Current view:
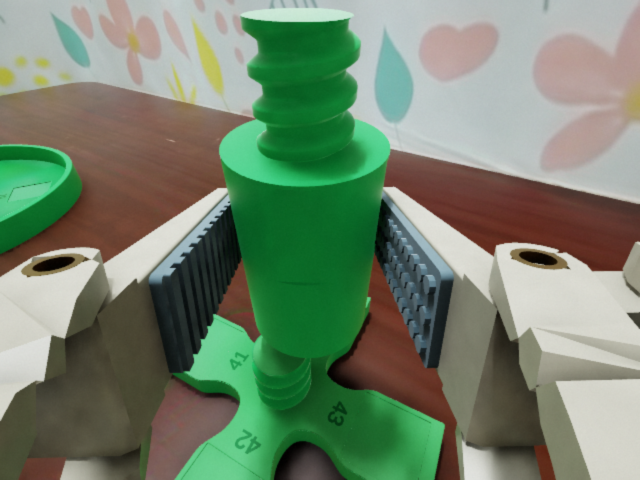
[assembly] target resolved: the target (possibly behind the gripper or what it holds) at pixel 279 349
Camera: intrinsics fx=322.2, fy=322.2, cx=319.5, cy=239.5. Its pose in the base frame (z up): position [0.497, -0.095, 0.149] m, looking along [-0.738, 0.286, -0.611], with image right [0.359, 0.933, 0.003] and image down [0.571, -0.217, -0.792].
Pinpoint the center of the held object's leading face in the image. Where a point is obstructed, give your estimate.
(309, 307)
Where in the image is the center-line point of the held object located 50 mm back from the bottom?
(306, 199)
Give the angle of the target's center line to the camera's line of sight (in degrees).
34.2°
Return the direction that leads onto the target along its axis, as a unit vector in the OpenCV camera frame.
[0.00, 0.79, 0.61]
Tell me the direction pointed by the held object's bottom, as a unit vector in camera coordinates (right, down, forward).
[0.00, 0.76, 0.66]
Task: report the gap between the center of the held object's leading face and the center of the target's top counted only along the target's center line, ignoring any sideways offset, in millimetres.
14.1 mm
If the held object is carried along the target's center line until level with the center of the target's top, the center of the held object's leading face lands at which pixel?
(310, 330)
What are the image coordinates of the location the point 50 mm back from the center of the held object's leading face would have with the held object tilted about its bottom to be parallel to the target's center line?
(307, 193)
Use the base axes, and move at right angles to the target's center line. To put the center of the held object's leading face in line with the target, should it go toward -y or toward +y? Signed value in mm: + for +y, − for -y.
-14.3
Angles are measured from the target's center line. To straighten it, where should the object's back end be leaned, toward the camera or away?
It should be leaned away from the camera.
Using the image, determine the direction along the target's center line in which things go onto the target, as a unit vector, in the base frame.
[0.00, 0.00, -1.00]
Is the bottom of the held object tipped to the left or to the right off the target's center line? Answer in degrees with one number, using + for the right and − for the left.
0.4
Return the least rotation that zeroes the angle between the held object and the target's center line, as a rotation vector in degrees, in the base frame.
[-1, -3, 0]
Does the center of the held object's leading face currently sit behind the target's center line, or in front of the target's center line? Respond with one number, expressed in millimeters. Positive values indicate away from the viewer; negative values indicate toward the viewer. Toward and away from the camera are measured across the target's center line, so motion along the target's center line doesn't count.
7.5
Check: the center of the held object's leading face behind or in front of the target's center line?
Behind
